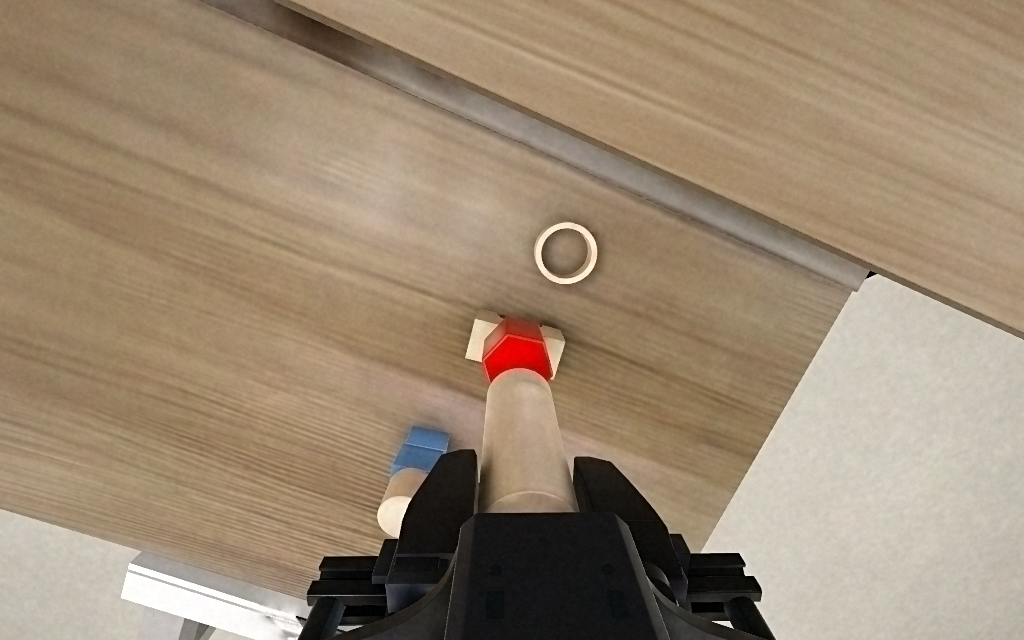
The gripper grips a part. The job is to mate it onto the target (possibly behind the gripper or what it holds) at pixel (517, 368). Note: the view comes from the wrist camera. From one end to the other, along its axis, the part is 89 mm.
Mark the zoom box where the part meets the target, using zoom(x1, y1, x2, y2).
zoom(350, 220, 670, 540)
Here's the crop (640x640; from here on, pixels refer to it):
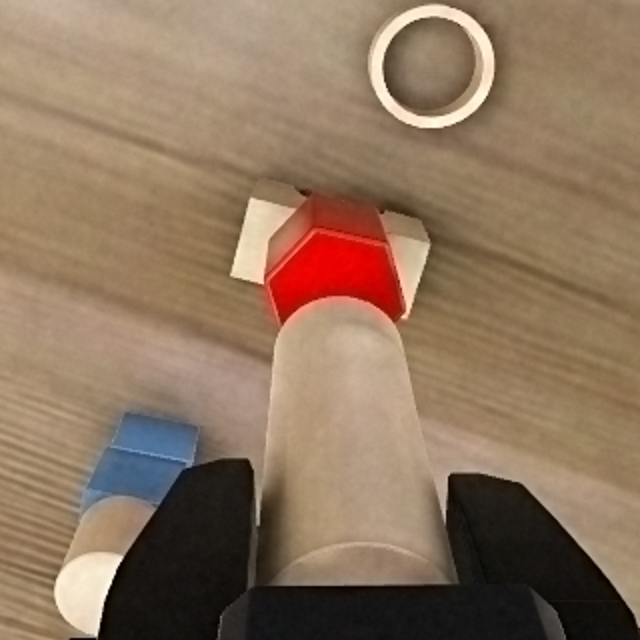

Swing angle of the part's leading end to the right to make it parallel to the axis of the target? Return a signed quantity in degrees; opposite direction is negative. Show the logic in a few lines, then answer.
Leading end at (338, 353)
50 mm back along its center line: (350, 476)
If it were straight, that would be at (347, 475)
The difference has a component of 2.4 px to the right
At about 5.68 px/mm, that's 2.4 / 5.68 = 0.4 mm
Its rear end leans asin(0.4 / 50) = 0° that way
So: 0

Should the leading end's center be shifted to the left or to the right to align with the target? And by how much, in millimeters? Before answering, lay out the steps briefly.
Leading end at (338, 353), target at (335, 296)
Gap along the axis ≈ 47.5 mm
Pushed straight on, it lands at (333, 282)
Its miss has a component of 1.4 px to the left
Scale that way ≈ 3.52 px/mm
Offset = 1.4 / 3.52 = 0.4 mm
So: Right, 0.4 mm

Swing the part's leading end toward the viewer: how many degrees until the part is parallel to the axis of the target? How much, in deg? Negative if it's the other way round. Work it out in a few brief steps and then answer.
If it were straight, the part would be seen about 25° from end-on
It's seen about 25° from end-on
Its rear end leans 25 - 25 = 0°
So: 0

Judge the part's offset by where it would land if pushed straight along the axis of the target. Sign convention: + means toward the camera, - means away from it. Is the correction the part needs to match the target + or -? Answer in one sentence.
The correction is -.
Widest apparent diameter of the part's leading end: 128 px
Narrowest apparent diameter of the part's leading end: 115 px
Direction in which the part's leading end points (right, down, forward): [-0.02, -0.26, 0.96]
